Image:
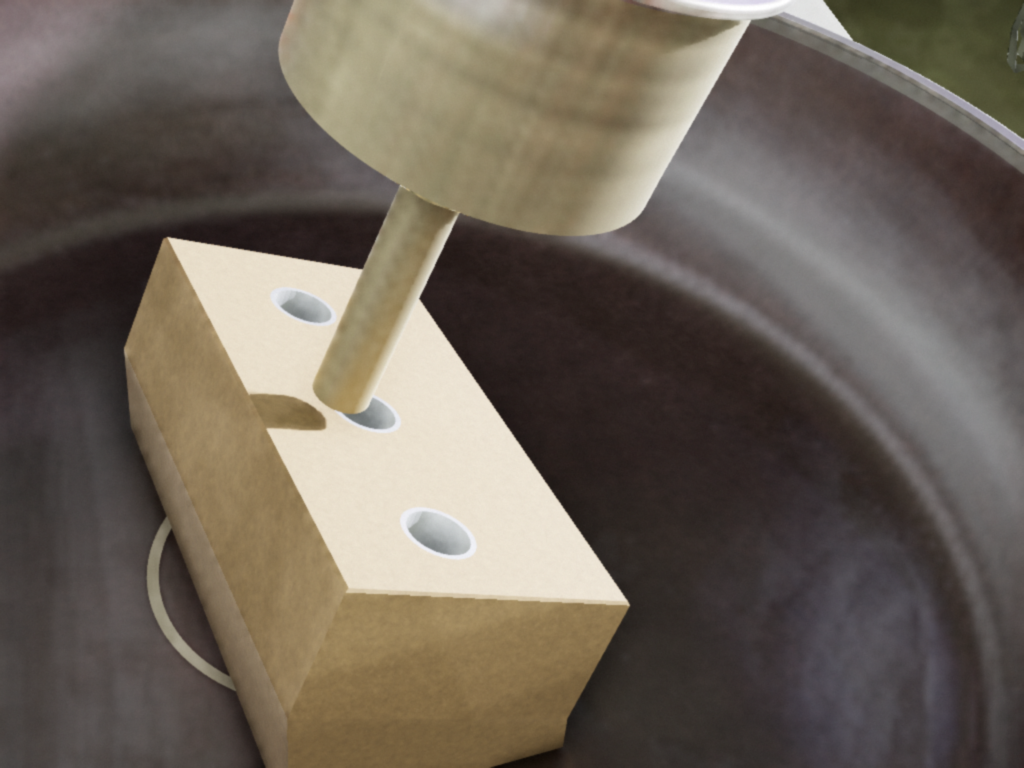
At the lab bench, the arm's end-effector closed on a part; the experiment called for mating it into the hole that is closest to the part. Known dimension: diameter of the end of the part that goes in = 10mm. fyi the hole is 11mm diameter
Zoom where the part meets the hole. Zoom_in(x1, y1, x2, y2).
zoom_in(130, 150, 460, 480)
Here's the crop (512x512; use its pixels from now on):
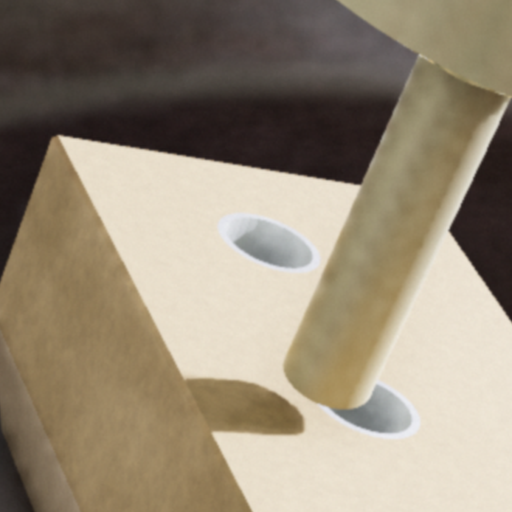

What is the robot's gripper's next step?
Swing the part's rear end 8 degrees away from the camera, pivoting on its leading end. Move the part 5 mm right and 7 mm away from the camera. Then slide it straight in.

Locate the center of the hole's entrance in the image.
(365,404)

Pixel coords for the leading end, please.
(327,377)

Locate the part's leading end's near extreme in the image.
(315,402)

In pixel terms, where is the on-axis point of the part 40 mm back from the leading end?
(463,79)

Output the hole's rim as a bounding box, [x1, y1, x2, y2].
[318, 375, 411, 433]

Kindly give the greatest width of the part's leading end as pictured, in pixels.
94 px

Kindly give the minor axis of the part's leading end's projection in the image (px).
55 px

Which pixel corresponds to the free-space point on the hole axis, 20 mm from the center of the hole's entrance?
(431,253)

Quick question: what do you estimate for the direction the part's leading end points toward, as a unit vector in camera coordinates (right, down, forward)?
[-0.39, 0.74, 0.55]

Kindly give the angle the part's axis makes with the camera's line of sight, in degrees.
54 degrees

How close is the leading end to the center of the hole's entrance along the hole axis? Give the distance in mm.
5 mm

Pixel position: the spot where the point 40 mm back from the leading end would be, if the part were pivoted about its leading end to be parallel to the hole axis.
(466,54)

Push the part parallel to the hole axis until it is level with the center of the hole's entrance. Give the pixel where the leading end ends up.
(311,413)
